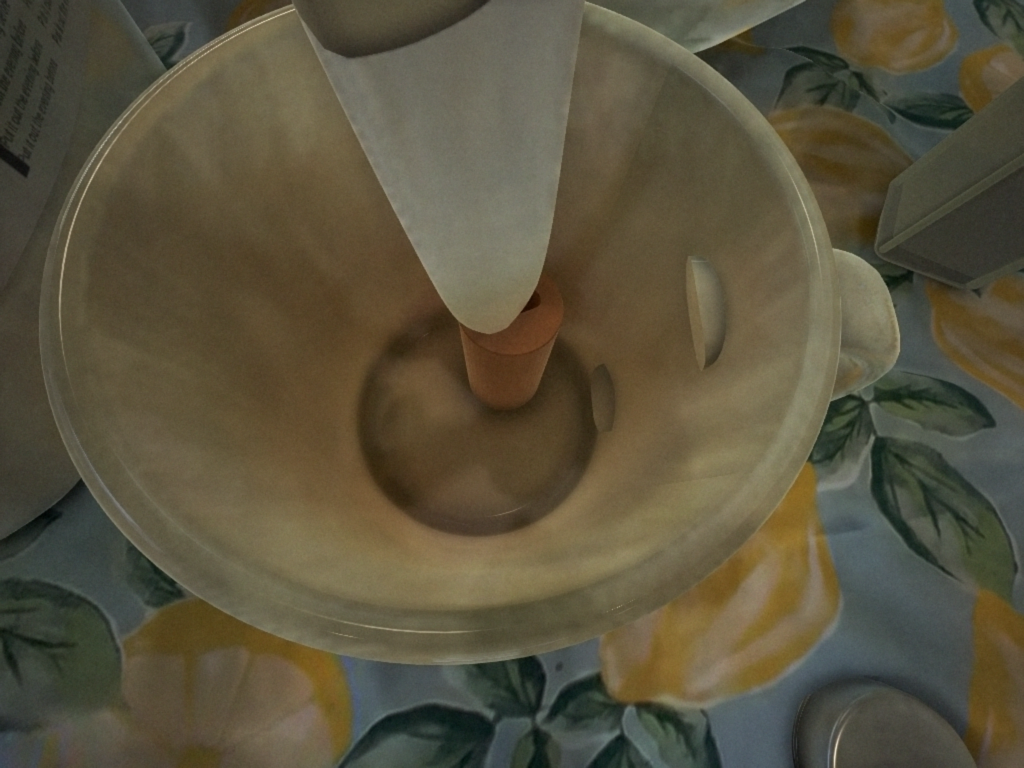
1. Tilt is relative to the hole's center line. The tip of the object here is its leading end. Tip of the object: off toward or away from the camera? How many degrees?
Away, 14°
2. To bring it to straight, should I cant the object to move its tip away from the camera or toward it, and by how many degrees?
Tip toward the camera, 14°
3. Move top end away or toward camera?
away
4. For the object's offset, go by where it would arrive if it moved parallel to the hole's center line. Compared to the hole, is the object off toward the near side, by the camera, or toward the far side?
Toward the near side, 10 mm.
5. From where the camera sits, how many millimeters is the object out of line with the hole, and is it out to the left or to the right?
3 mm, to the left
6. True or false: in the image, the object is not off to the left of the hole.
False
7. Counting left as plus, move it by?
-3 mm
